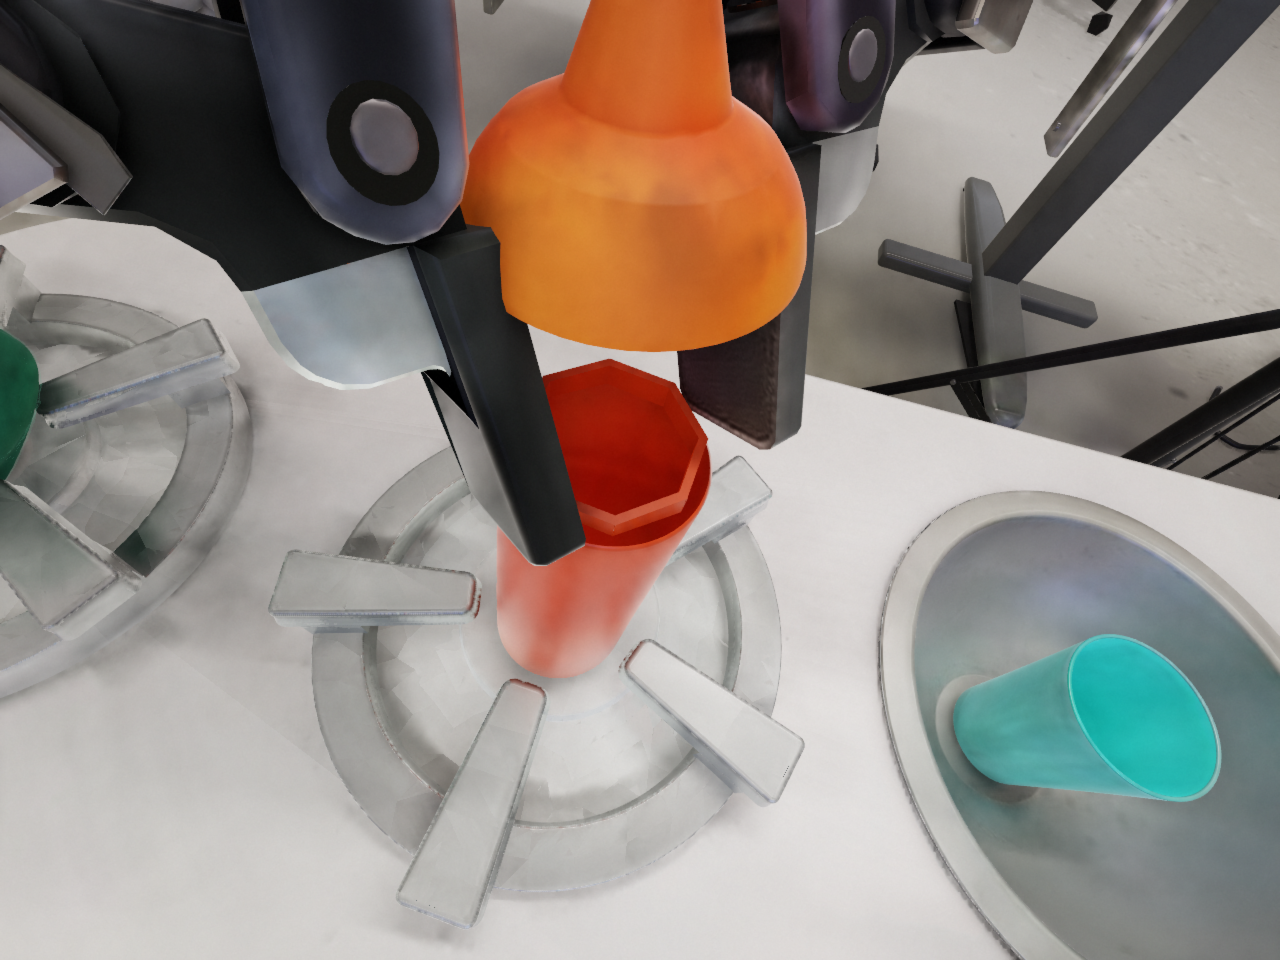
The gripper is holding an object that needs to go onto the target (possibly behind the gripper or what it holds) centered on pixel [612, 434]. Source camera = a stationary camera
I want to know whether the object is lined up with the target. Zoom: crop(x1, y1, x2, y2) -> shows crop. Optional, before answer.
crop(220, 0, 970, 750)
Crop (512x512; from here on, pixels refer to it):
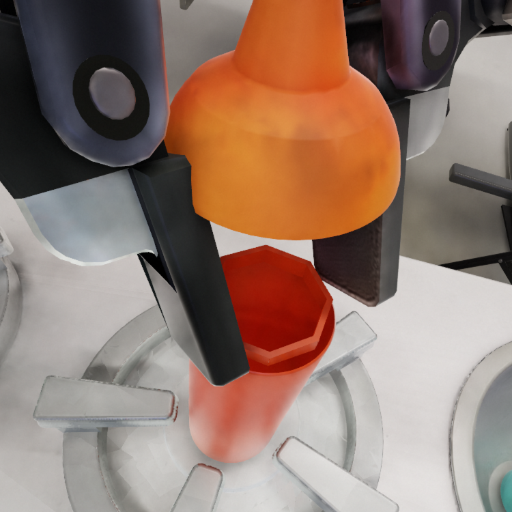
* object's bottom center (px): [281, 162]
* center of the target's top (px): [267, 296]
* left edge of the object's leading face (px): [165, 147]
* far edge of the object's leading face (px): [293, 105]
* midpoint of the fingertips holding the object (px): [286, 318]
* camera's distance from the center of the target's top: 8.5 cm
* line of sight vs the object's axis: 57.8 deg
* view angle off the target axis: 34.3 deg
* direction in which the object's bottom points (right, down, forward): [-0.08, 0.56, 0.82]
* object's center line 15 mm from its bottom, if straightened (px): [299, 53]
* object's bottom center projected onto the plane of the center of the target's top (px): [262, 285]
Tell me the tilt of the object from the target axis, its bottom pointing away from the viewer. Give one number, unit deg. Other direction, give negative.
-4.5
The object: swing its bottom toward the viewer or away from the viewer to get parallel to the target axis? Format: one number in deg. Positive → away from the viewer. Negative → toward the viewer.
4.5
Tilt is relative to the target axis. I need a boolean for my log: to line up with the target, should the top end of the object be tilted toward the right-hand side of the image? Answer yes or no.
yes
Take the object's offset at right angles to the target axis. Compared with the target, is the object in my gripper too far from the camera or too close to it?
It's too far from the camera.
